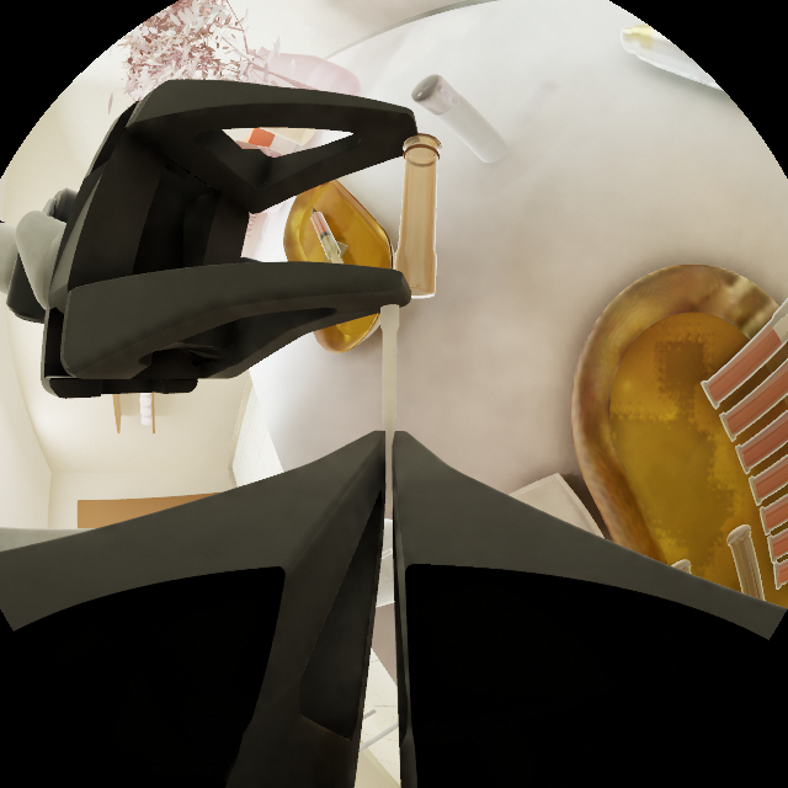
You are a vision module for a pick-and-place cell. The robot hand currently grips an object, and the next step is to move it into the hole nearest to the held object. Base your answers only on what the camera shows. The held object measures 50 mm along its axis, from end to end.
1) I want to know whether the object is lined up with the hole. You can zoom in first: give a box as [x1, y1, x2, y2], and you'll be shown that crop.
[320, 260, 490, 430]
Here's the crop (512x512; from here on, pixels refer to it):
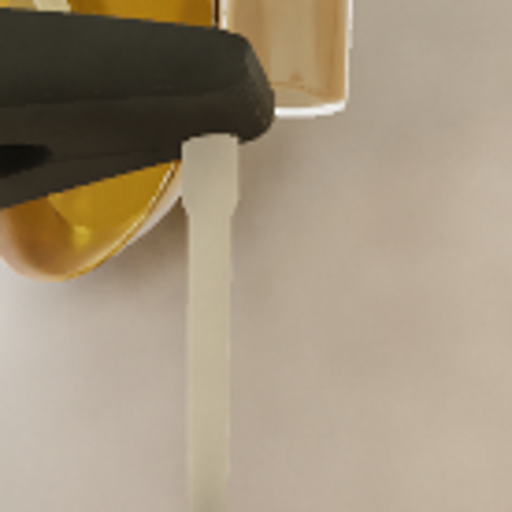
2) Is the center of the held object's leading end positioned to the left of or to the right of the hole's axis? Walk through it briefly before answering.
Leading end at (210, 132), hole at (282, 97)
Gap along the axis ≈ 2.7 mm
Pushed straight in, it lands at (211, 95)
Its miss has a component of 70.6 px left
Scale that way ≈ 14.01 px/mm
Offset = 70.6 / 14.01 = 5.0 mm
=> Left
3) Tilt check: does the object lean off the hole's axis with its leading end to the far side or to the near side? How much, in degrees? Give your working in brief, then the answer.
If it were straight, the object would be seen about 78° from end-on
It's seen about 88° from end-on
Its tail end leans 88 - 78 = 10° to the far side, so its leading end points to the near side
=> Near side, 10°
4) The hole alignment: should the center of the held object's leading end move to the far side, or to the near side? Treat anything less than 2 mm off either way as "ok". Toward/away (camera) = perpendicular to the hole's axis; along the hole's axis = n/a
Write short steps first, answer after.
Leading end at (210, 132), hole at (282, 97)
Gap along the axis ≈ 2.7 mm
Pushed straight in, it lands at (211, 95)
Its miss has a component of 0.5 px to the far side
Scale that way ≈ 3.43 px/mm
Offset = 0.5 / 3.43 = 0.1 mm
=> ok
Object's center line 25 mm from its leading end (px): (208, 468)
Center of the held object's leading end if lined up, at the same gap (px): (281, 133)
